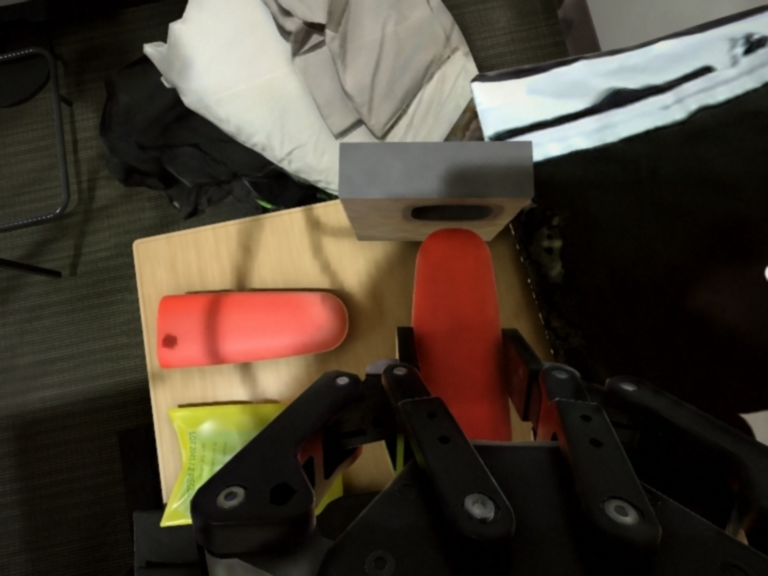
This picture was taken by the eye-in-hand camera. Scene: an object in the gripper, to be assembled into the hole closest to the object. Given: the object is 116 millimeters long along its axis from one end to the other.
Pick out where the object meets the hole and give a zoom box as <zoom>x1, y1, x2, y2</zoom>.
<zoom>200, 140, 560, 500</zoom>
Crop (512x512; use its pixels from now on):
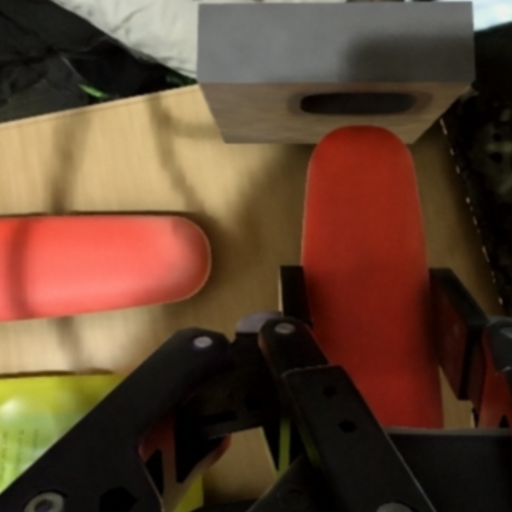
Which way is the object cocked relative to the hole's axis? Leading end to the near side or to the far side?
far side
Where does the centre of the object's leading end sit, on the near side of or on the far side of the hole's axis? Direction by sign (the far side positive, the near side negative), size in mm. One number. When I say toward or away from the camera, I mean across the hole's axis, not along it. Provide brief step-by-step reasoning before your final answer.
Leading end at (358, 130), hole at (357, 104)
Gap along the axis ≈ 8.7 mm
Pushed straight in, it lands at (357, 105)
Its miss has a component of 1.6 px to the far side
Scale that way ≈ 0.93 px/mm
Offset = 1.6 / 0.93 = 1.7 mm
Final answer: 1.7
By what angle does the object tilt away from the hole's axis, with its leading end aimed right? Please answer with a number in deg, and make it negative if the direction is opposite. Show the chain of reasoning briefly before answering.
Leading end at (358, 130)
50 mm back along its center line: (363, 279)
If it were straight, that would be at (359, 280)
The difference has a component of 3.1 px right
At about 3.19 px/mm, that's 3.1 / 3.19 = 1.0 mm
Its back end leans asin(1.0 / 50) = 1° that way, so its leading end points left
Final answer: -1
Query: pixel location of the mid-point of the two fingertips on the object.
(362, 293)
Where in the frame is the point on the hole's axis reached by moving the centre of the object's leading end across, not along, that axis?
(357, 129)
